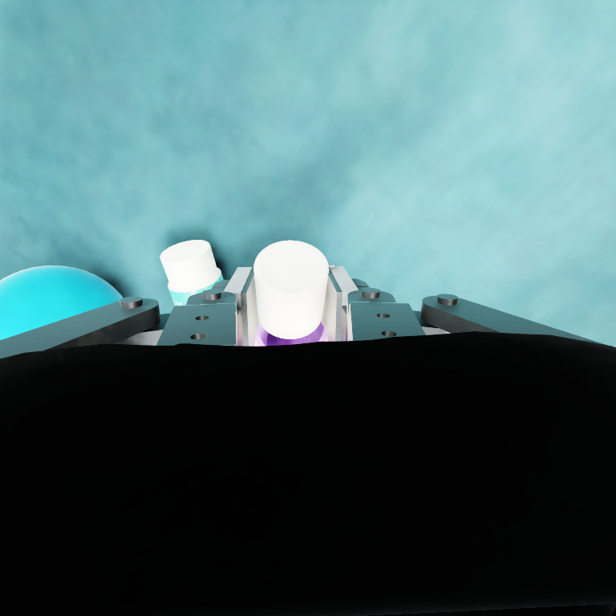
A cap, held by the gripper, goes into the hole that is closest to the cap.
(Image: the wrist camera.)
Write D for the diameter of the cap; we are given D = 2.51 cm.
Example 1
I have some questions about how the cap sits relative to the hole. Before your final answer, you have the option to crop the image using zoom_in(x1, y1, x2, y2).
zoom_in(220, 230, 370, 380)
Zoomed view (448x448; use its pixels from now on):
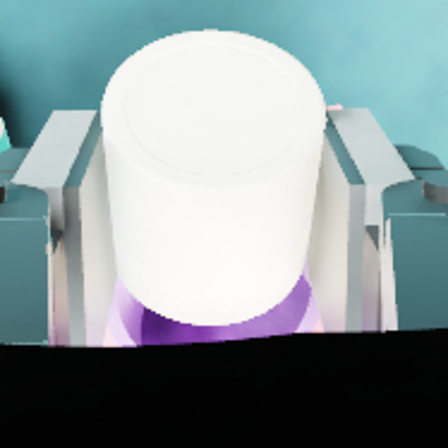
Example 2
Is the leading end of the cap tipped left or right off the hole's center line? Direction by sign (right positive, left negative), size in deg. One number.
-13.1
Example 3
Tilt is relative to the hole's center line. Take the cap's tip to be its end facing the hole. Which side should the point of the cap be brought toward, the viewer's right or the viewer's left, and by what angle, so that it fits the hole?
The viewer's right, 13.1°
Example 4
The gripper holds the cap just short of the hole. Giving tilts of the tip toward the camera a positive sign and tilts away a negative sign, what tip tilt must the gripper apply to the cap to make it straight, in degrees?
-8.2°
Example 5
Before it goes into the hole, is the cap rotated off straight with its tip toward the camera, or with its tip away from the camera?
It's rotated with its tip toward the camera.
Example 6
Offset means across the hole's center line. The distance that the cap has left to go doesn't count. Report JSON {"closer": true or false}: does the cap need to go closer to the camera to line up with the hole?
{"closer": true}
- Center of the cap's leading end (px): (209, 243)
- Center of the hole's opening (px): (213, 283)
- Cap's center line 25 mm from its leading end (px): (214, 111)
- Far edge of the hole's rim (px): (183, 202)
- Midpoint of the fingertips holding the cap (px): (213, 205)
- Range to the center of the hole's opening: 15.5 cm
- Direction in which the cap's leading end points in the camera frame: [-0.06, 0.60, 0.80]
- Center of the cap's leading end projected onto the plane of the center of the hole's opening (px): (213, 256)
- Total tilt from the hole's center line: 15.4 degrees
